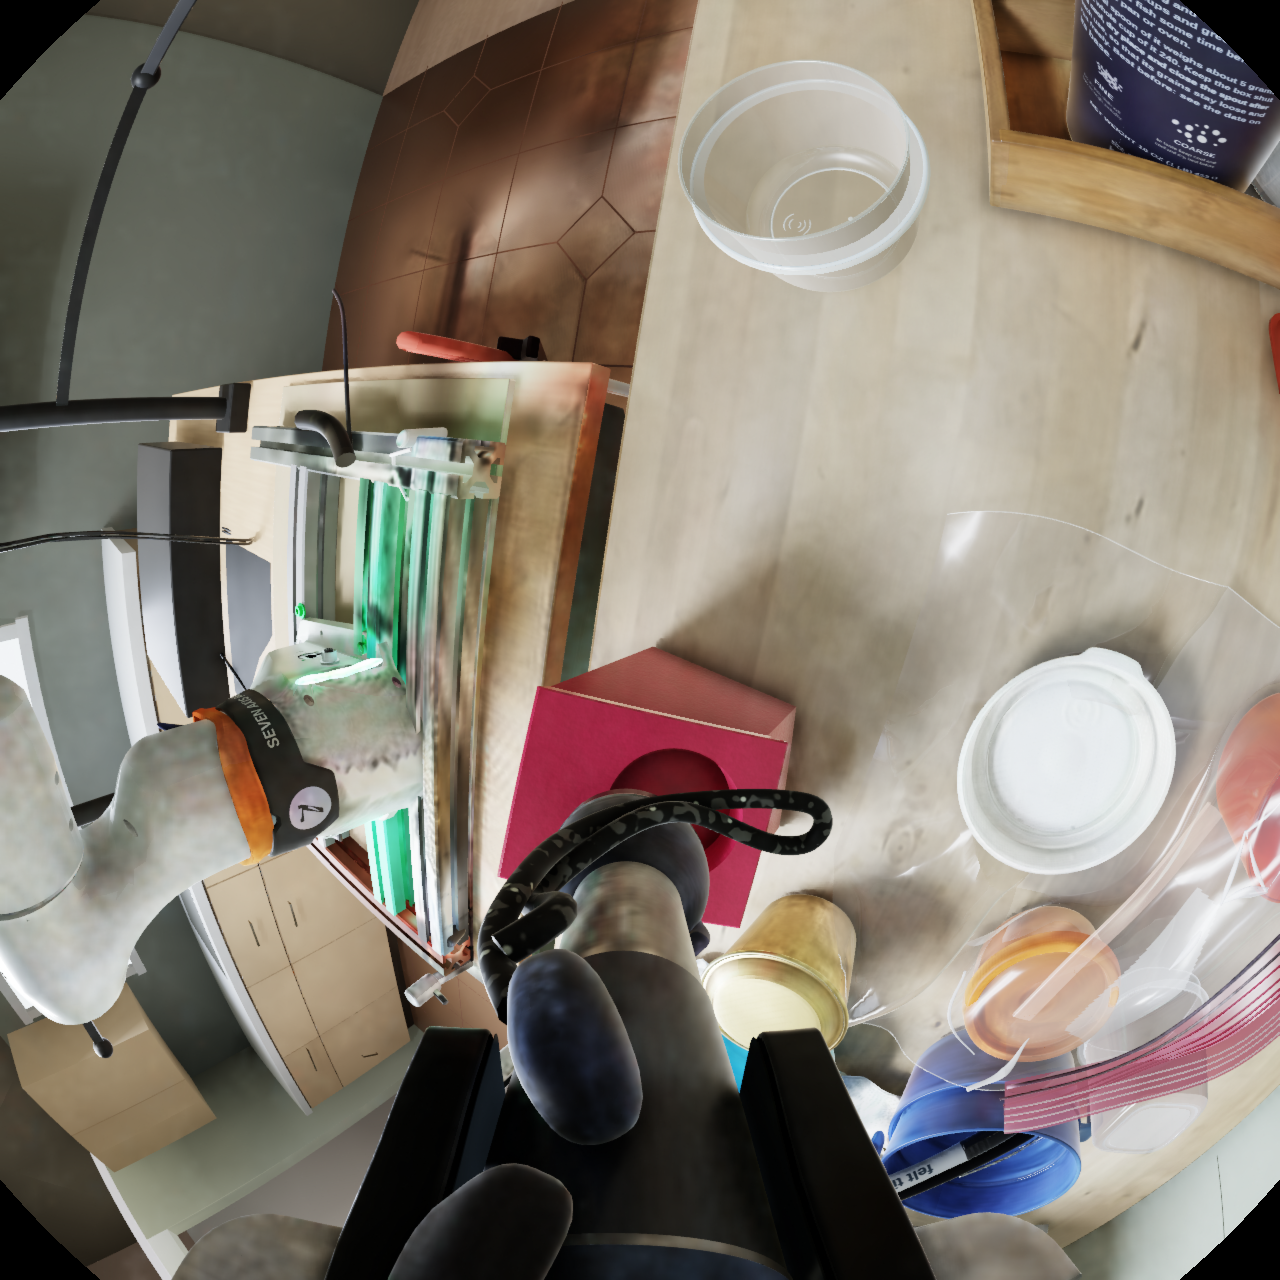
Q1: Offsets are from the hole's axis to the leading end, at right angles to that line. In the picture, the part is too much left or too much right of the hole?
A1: Too much left
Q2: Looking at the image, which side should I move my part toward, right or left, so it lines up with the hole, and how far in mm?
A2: Right, 15.7 mm
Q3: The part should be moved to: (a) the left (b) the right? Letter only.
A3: b
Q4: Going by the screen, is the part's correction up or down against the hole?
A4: The correction is up on the screen.
